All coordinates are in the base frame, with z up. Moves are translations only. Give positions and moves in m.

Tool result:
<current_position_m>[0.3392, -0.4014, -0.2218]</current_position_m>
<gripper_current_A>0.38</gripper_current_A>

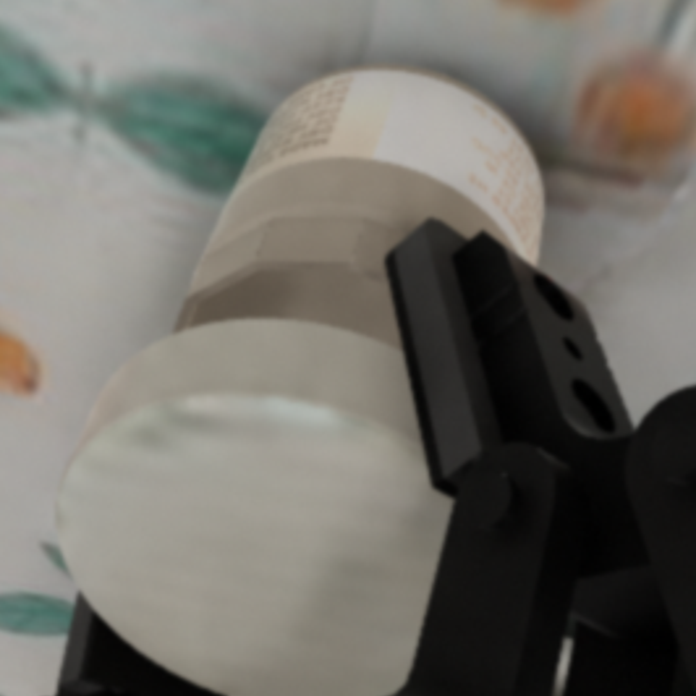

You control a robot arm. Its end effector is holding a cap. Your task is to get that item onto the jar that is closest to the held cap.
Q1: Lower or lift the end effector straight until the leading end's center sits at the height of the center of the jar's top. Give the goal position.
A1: [0.3392, -0.4014, -0.2400]
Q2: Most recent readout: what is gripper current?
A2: 0.38 A
